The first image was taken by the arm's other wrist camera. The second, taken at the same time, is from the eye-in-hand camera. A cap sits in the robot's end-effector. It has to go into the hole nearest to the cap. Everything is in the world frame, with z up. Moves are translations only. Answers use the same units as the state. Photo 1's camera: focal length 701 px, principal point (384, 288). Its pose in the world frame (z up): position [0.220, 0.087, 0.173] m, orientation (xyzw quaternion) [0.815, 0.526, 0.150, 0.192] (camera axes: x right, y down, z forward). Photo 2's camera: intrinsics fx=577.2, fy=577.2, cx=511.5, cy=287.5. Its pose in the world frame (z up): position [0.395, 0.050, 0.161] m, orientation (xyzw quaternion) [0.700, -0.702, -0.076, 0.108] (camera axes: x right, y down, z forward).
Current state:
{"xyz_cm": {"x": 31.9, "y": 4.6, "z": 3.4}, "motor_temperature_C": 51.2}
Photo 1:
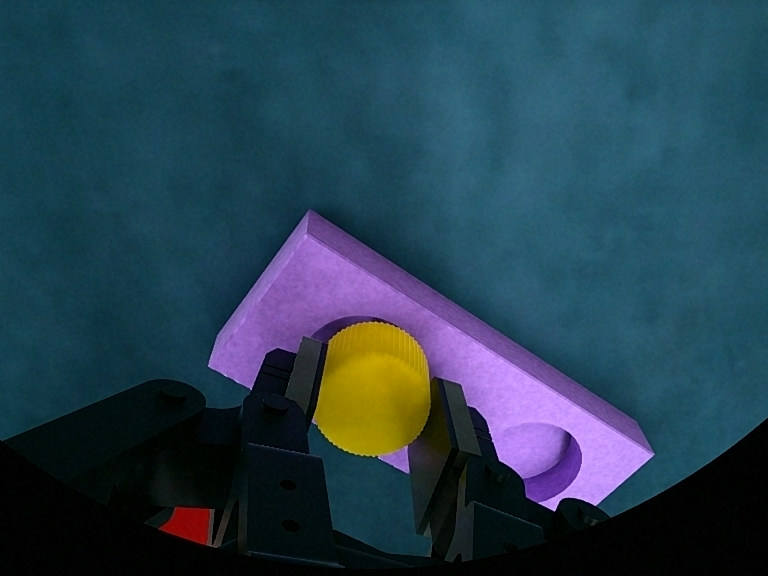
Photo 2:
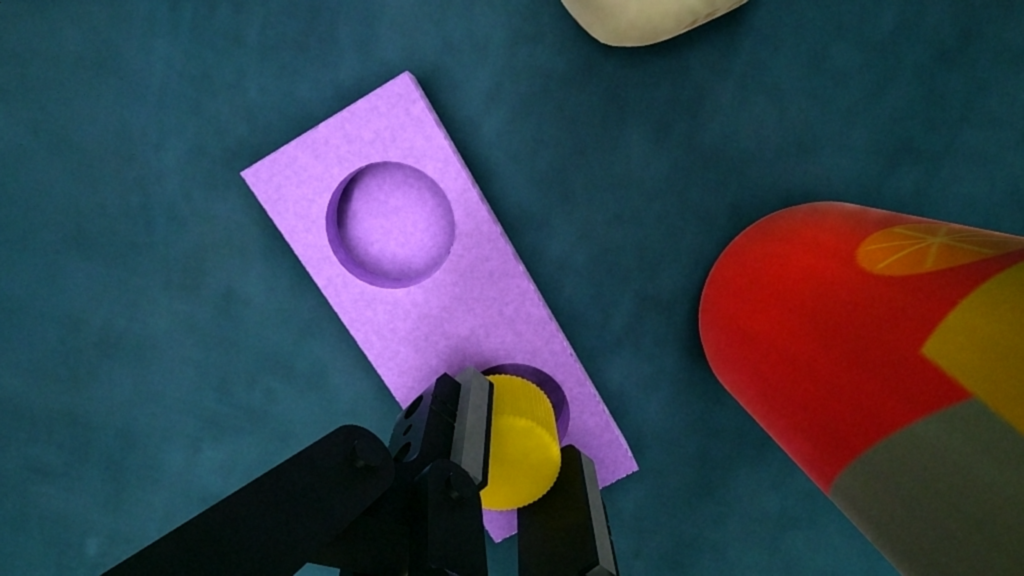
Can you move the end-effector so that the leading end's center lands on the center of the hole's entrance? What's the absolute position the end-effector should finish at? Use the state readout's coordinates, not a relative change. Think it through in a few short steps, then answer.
Now at {"x": 31.9, "y": 4.6, "z": 3.4}
Move by {"x": -0.1, "y": -0.3, "z": -0.3}
x: 31.9 - 0.1 = 31.8
y: 4.6 - 0.3 = 4.3
z: 3.4 - 0.3 = 3.1
Answer: {"x": 31.8, "y": 4.3, "z": 3.1}
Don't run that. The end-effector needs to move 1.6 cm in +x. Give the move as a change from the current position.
{"x": 1.6, "y": 0.0, "z": 0.0}
